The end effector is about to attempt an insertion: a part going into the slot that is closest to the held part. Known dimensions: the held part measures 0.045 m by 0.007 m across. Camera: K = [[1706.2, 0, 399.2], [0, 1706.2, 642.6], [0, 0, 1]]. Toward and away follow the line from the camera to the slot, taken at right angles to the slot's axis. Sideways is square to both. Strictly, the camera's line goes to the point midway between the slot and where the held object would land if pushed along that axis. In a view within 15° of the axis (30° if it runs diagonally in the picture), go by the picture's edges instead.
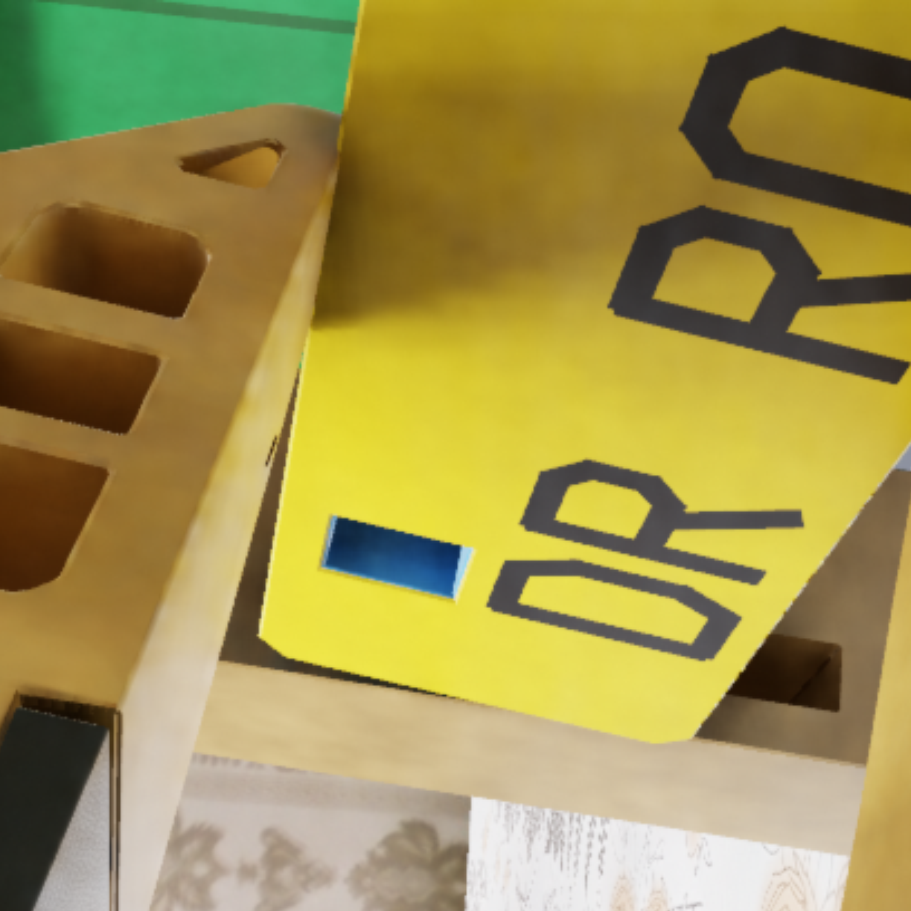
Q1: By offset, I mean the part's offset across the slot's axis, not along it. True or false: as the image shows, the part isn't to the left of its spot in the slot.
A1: False
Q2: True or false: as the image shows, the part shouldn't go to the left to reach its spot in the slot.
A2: True
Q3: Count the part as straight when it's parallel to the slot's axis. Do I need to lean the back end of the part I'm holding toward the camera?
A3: Yes.
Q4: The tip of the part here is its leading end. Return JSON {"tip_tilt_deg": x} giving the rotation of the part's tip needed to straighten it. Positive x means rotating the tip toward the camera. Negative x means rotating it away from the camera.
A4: {"tip_tilt_deg": -5.0}
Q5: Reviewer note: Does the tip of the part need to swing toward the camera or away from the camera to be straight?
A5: The tip needs to swing 5.0° away from the camera.
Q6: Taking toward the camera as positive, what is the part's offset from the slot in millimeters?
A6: 12.3 mm
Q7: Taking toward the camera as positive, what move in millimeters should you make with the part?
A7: -12.3 mm
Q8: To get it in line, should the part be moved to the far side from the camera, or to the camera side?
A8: To the far side from the camera, 12.3 mm.
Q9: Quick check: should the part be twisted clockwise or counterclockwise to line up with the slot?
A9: counterclockwise
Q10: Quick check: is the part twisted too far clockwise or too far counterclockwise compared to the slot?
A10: clockwise
